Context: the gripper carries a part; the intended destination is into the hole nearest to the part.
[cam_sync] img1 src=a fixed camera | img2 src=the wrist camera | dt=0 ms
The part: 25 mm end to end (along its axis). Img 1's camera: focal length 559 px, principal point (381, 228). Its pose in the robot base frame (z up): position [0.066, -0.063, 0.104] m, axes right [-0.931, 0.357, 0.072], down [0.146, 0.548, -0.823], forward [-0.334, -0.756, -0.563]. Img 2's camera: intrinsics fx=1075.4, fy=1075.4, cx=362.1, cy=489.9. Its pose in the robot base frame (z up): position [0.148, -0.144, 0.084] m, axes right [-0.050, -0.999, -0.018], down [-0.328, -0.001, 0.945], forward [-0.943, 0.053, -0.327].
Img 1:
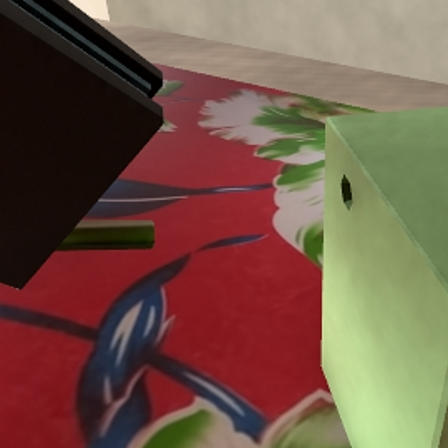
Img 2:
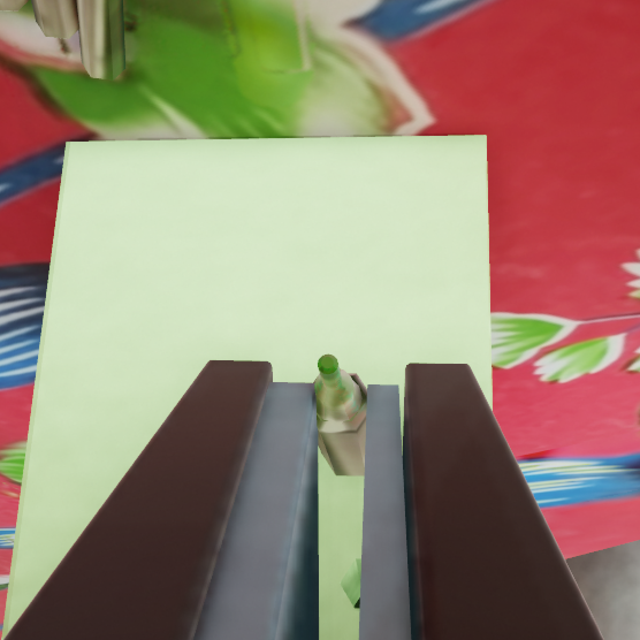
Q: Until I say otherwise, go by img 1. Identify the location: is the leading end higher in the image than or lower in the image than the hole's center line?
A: Lower

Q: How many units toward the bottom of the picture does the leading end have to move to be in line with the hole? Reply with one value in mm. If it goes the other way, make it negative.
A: -2.4

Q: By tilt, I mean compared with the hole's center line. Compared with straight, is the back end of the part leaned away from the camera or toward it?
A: Toward the camera

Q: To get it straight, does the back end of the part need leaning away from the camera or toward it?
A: Away from the camera

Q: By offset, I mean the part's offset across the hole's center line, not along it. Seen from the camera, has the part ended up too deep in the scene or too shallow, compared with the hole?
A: Too deep

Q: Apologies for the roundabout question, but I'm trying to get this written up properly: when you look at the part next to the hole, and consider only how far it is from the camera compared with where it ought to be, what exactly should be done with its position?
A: Move it closer to the camera

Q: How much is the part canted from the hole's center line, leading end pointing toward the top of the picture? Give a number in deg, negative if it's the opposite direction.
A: -8
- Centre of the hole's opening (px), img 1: (346, 192)
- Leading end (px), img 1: (154, 234)
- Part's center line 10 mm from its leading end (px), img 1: (78, 235)
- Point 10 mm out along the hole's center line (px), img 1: (287, 200)
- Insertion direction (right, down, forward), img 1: [0.93, -0.15, 0.33]
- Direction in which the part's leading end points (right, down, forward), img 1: [0.91, -0.01, 0.41]
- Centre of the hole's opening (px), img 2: (370, 583)
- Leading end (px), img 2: (351, 454)
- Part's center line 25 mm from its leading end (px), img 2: (327, 362)
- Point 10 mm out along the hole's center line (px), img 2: (366, 557)
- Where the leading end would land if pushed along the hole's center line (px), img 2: (368, 558)
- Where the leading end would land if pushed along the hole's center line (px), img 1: (346, 207)
